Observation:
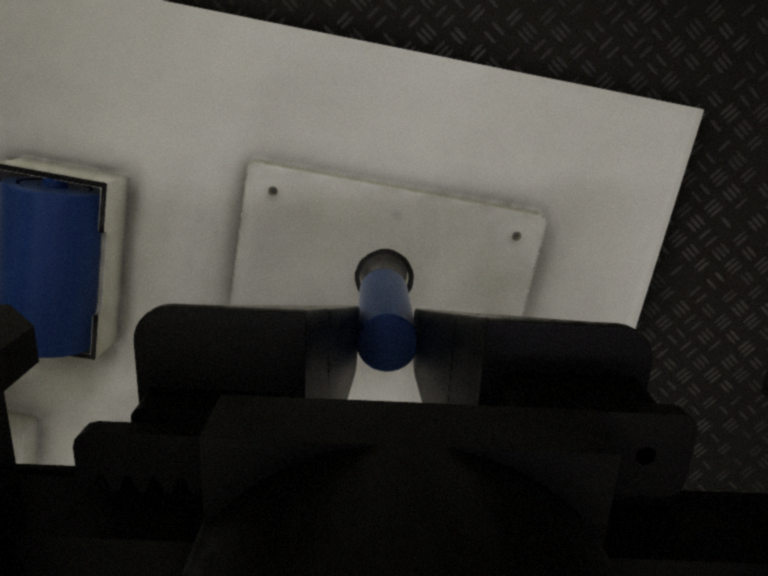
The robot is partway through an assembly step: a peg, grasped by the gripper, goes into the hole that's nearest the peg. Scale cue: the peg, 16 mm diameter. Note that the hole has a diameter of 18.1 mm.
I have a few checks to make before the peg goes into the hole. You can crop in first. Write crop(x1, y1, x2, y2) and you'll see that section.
crop(280, 190, 460, 370)
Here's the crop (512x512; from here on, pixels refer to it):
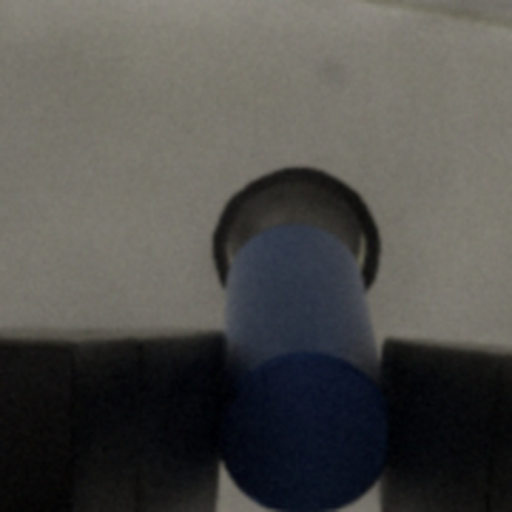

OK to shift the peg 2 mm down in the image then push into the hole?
Yes. It's already straight, so go ahead.
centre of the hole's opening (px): (296, 249)
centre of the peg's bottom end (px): (294, 287)
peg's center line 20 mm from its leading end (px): (298, 340)
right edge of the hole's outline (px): (365, 249)
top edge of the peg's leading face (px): (294, 221)
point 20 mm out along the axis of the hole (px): (298, 293)
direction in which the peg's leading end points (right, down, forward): [-0.02, -0.27, 0.96]
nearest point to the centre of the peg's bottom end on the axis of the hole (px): (298, 308)
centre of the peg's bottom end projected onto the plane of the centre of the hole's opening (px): (292, 231)
